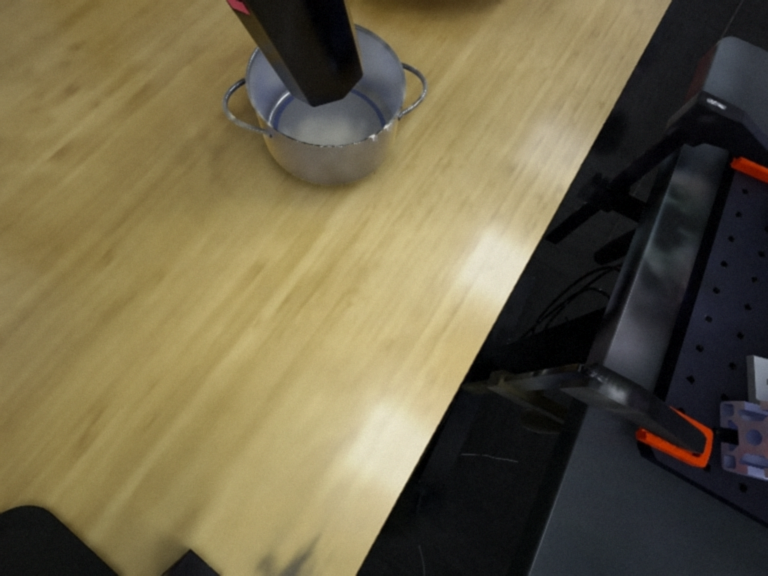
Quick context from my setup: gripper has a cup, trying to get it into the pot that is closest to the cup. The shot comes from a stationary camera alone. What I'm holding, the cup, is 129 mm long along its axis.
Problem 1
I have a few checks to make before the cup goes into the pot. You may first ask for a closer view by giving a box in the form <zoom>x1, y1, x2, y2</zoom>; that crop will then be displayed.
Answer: <zoom>190, 0, 450, 260</zoom>
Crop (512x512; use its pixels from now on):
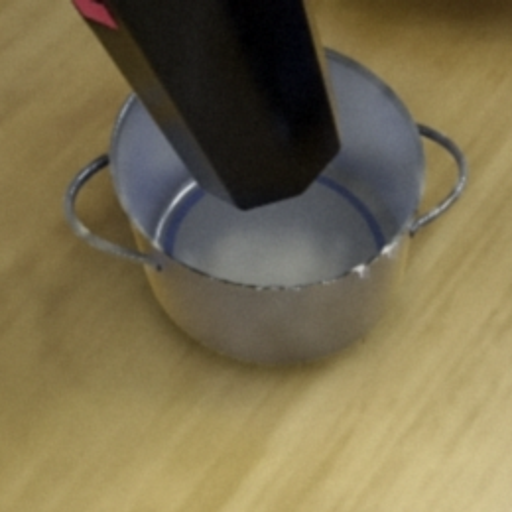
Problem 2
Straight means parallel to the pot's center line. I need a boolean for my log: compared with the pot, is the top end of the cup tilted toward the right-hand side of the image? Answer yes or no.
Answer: no
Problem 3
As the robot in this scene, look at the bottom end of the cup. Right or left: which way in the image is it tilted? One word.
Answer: right
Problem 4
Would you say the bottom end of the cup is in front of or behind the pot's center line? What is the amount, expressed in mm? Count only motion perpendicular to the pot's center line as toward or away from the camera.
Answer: 10 mm in front
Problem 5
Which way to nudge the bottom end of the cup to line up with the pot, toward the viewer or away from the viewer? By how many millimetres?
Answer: 10 mm away
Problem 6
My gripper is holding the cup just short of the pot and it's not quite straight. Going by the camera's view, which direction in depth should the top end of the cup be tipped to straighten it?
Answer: Toward the camera
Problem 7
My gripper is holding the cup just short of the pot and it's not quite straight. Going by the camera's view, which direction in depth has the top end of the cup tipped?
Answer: Away from the camera
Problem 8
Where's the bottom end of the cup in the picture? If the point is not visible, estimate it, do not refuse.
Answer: (269, 149)
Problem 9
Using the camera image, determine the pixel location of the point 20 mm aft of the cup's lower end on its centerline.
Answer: (246, 97)
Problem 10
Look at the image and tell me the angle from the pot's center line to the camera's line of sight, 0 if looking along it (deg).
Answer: 45
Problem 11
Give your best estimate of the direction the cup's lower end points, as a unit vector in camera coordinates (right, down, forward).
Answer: [0.24, 0.32, 0.92]
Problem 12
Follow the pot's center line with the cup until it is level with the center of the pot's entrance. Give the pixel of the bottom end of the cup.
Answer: (271, 176)
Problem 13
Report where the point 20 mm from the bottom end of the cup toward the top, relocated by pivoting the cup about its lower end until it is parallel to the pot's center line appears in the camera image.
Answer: (266, 98)
